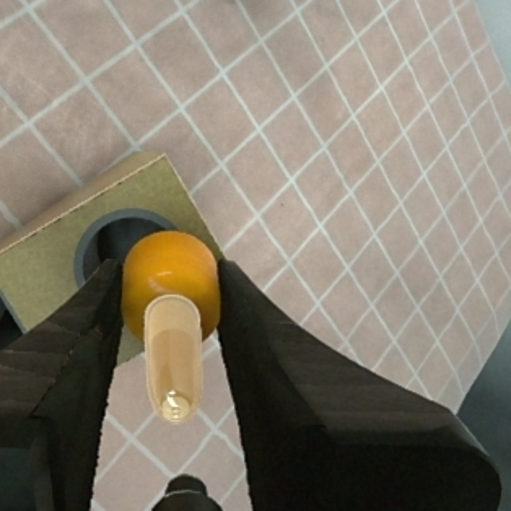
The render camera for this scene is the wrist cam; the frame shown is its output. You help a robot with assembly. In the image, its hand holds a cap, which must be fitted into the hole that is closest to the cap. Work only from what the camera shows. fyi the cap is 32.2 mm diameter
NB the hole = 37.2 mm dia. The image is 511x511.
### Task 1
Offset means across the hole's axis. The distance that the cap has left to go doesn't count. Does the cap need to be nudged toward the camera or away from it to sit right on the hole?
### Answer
Away from it
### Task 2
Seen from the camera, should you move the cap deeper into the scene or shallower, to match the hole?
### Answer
Deeper
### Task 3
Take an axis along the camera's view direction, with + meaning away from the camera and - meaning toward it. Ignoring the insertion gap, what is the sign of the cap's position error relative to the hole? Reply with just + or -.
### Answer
-
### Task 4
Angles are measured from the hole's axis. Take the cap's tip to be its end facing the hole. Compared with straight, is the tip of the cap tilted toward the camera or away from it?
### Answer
The tip is tilted 12° toward the camera.
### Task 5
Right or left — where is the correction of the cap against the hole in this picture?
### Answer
Left
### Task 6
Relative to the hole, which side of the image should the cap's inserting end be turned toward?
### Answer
Right
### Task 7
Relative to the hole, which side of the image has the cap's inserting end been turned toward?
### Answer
Left
